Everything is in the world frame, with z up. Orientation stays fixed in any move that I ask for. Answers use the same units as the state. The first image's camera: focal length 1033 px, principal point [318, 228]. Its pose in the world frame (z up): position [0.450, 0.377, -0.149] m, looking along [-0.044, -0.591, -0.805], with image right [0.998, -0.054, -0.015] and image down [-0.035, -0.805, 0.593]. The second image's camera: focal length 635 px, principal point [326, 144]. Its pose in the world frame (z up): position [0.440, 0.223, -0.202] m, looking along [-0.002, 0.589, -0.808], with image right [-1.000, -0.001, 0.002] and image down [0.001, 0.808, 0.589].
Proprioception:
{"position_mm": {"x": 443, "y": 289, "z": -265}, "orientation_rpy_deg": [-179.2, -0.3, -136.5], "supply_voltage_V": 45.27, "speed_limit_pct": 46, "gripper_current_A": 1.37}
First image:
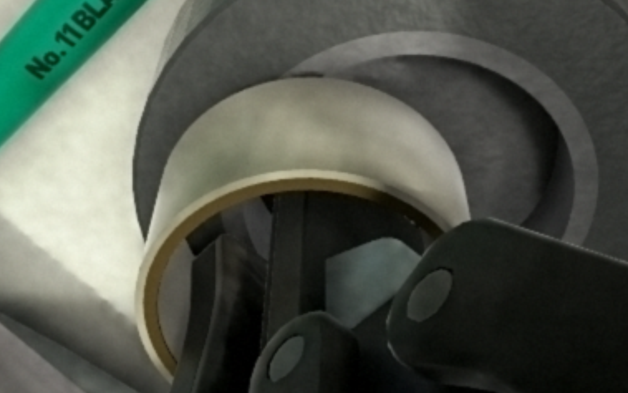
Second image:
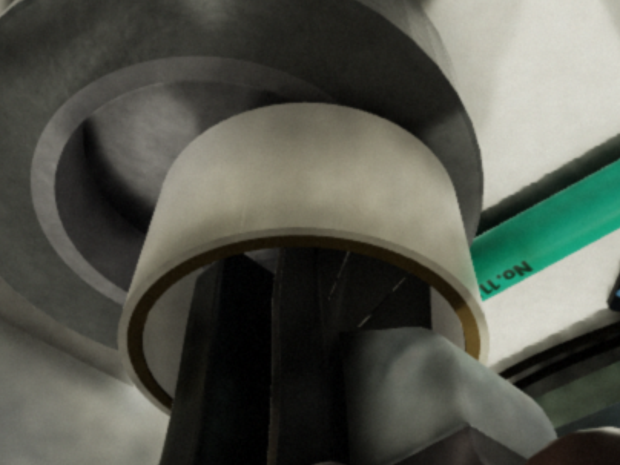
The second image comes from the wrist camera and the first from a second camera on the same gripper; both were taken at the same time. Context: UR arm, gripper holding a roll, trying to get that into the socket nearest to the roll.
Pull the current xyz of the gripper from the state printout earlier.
{"x": 443, "y": 289, "z": -265}
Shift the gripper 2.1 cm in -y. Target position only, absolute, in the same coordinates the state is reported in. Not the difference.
{"x": 443, "y": 268, "z": -265}
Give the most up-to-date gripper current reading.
1.37 A
